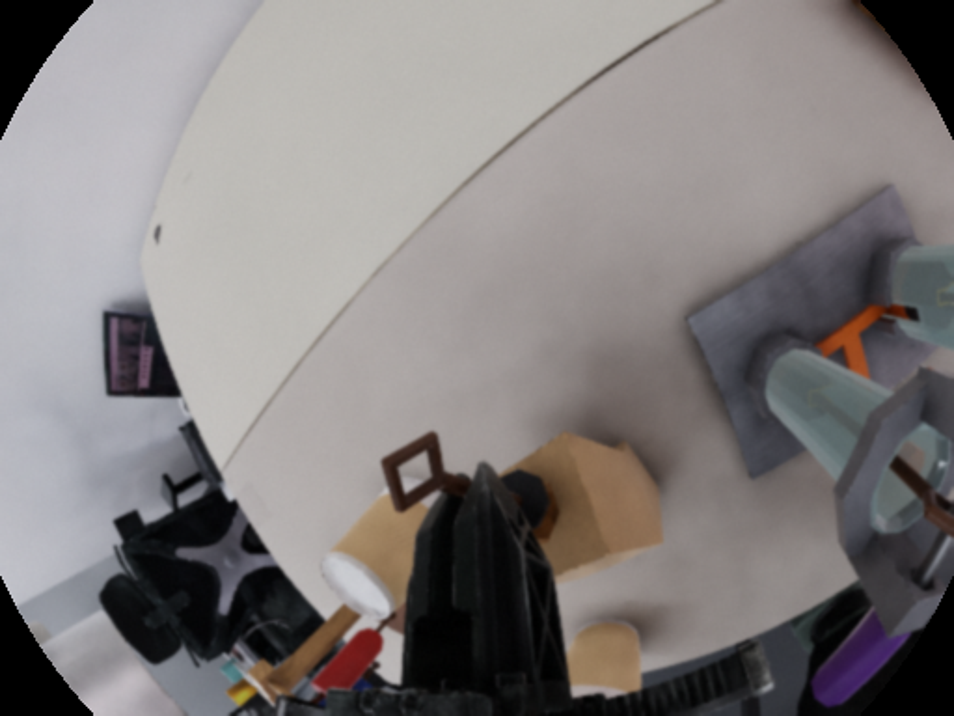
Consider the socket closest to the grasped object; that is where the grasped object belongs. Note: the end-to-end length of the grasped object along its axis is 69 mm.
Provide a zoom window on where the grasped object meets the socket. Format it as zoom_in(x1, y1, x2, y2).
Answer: zoom_in(310, 340, 680, 710)
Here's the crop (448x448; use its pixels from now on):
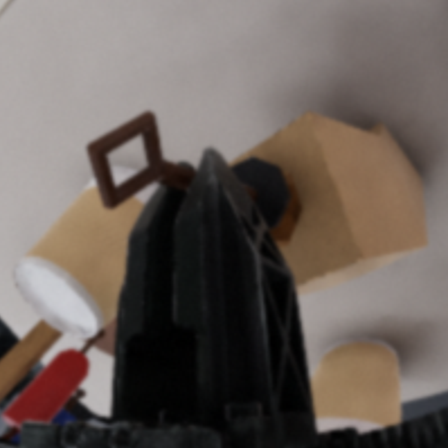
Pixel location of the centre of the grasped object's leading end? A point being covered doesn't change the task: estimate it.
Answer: (253, 197)
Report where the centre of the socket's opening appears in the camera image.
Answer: (261, 209)
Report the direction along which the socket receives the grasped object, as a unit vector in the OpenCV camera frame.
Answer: [0.73, 0.35, 0.59]
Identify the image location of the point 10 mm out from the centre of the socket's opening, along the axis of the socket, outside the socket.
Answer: (241, 208)
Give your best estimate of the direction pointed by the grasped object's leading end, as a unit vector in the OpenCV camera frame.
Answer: [0.54, 0.45, 0.71]
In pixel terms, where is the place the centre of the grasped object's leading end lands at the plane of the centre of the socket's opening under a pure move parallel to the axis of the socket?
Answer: (269, 198)
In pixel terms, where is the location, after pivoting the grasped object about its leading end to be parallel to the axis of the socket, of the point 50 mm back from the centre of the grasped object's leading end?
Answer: (117, 177)
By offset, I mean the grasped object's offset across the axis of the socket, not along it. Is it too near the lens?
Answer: Yes
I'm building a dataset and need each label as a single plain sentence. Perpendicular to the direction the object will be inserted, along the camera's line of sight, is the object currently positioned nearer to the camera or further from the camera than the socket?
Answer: It is positioned nearer to the camera.
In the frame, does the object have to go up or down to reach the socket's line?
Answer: It has to go down in the frame.
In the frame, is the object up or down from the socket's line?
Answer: It's up from the line in the frame.
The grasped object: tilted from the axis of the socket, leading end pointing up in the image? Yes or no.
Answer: No
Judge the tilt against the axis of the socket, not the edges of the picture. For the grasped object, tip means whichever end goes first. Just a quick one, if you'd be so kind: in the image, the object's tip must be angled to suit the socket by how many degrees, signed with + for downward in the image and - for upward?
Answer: -4°
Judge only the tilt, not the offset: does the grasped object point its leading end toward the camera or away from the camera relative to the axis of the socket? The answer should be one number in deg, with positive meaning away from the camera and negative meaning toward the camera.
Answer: +13
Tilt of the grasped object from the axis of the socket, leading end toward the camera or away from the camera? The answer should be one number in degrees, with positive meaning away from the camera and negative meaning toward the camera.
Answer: +13
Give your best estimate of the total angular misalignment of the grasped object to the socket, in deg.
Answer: 14°
